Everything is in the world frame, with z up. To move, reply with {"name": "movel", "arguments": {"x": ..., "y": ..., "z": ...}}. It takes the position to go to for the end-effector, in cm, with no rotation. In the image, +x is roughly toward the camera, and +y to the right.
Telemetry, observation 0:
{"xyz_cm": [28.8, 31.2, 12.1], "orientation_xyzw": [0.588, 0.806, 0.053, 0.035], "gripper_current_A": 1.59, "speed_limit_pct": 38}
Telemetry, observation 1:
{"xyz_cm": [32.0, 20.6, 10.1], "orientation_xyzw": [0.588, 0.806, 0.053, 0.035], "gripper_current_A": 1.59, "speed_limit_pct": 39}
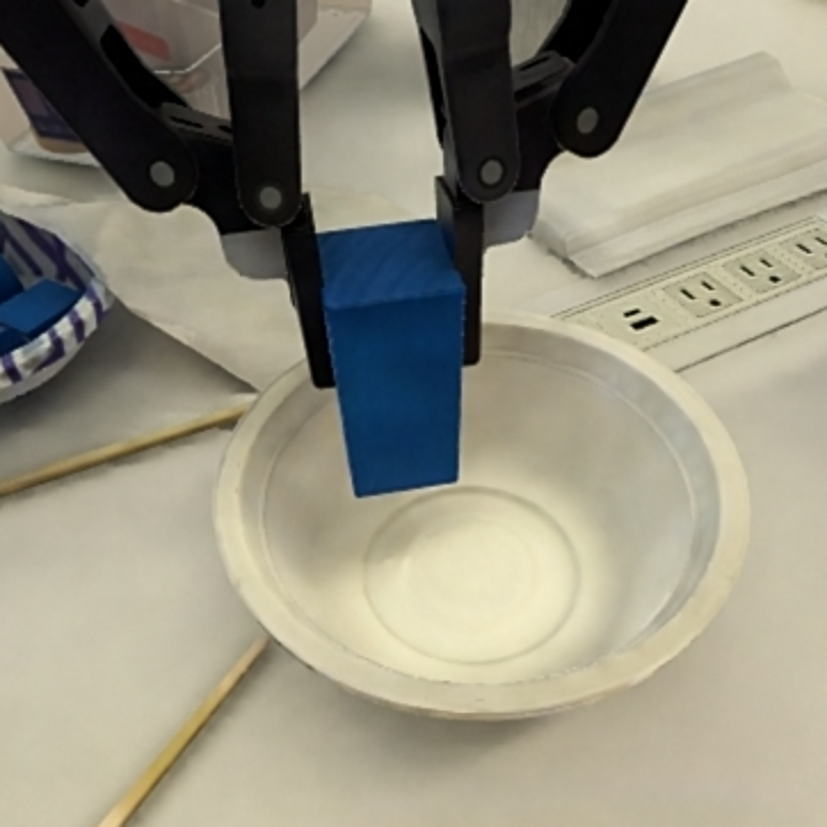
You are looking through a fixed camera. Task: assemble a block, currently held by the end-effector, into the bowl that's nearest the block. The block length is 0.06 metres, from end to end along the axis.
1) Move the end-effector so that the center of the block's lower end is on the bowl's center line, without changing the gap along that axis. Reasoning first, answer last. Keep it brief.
Now at [32.0, 20.6, 10.1]
Move by [-0.3, 2.3, 0.0]
x: 32.0 - 0.3 = 31.7
y: 20.6 + 2.3 = 22.9
z: 10.1 + 0.0 = 10.1
Answer: {"name": "movel", "arguments": {"x": 31.7, "y": 22.9, "z": 10.1}}

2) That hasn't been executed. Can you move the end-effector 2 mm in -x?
{"name": "movel", "arguments": {"x": 31.8, "y": 20.6, "z": 10.1}}

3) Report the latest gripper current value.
1.59 A
